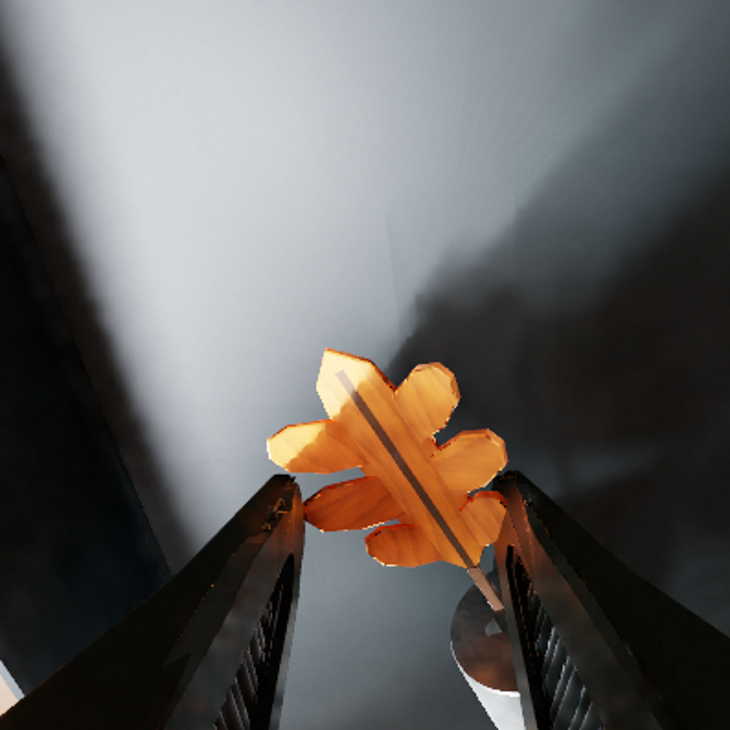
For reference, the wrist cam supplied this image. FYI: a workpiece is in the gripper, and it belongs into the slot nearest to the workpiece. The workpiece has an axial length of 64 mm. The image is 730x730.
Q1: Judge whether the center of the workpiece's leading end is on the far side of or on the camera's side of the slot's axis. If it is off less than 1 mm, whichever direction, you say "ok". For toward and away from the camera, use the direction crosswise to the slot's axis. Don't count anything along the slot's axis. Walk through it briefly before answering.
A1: Leading end at (499, 606), slot at (520, 619)
Gap along the axis ≈ 0.8 mm
Pushed straight in, it lands at (501, 608)
Its miss has a component of 18.0 px away from the camera
Scale that way ≈ 4.21 px/mm
Offset = 18.0 / 4.21 = 4.3 mm
Answer: Far side
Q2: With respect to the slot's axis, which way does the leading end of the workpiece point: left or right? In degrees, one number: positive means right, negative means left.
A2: 4
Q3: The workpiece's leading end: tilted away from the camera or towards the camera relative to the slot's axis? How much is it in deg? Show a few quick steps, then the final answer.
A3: Leading end at (499, 606)
50 mm back along its center line: (373, 420)
If it were straight, that would be at (389, 405)
The difference has a component of 4.2 px towards the camera
At about 2.58 px/mm, that's 4.2 / 2.58 = 1.6 mm
Its back end leans asin(1.6 / 50) = 2° that way, so its leading end points away from the camera
Answer: 2° away
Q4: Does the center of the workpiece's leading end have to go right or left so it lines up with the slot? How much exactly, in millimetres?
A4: 2.4 mm right
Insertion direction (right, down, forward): [0.45, 0.81, 0.38]
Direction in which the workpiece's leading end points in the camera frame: [0.50, 0.76, 0.40]
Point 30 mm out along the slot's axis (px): (459, 505)
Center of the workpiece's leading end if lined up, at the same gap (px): (519, 616)
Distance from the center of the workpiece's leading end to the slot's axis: 4.9 mm
